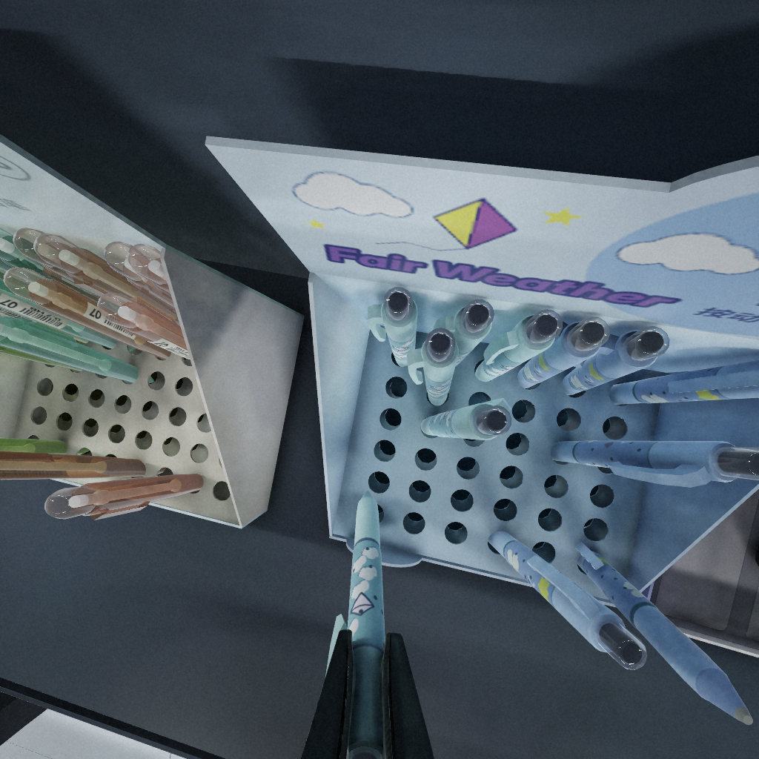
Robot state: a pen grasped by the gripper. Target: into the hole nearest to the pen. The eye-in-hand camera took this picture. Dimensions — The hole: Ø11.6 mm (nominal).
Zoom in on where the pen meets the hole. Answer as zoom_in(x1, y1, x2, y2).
zoom_in(320, 450, 420, 550)
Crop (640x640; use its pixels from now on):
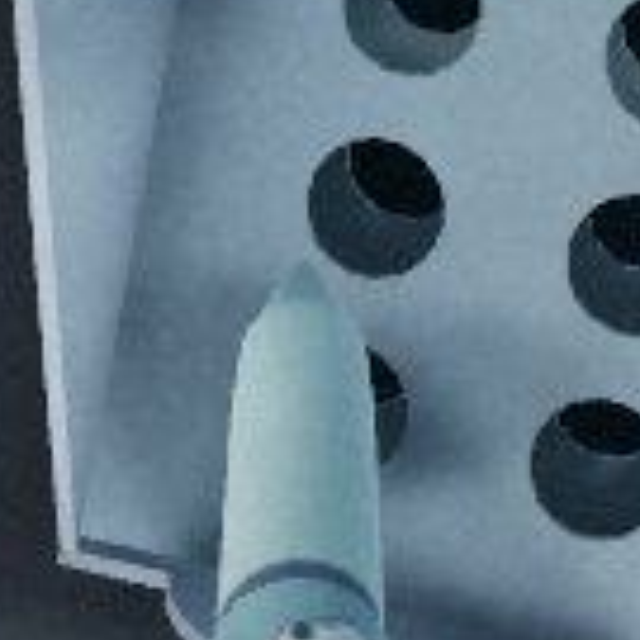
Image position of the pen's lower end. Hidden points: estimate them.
[304, 274]
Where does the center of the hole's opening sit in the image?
[375, 208]
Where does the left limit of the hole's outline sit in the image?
[305, 205]
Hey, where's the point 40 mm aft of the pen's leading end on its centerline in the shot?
[299, 547]
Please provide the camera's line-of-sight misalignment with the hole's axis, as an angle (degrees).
15°
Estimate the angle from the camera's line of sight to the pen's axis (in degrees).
25°
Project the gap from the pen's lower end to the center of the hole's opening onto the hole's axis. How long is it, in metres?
0.0109 m
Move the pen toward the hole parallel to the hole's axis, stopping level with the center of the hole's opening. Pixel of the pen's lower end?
[328, 242]
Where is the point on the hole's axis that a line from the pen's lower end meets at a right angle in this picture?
[353, 238]
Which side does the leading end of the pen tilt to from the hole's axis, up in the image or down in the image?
up
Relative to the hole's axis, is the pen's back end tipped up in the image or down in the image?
down
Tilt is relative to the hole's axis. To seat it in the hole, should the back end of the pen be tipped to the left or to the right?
left
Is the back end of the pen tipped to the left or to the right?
right
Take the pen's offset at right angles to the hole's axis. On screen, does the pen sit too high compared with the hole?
No
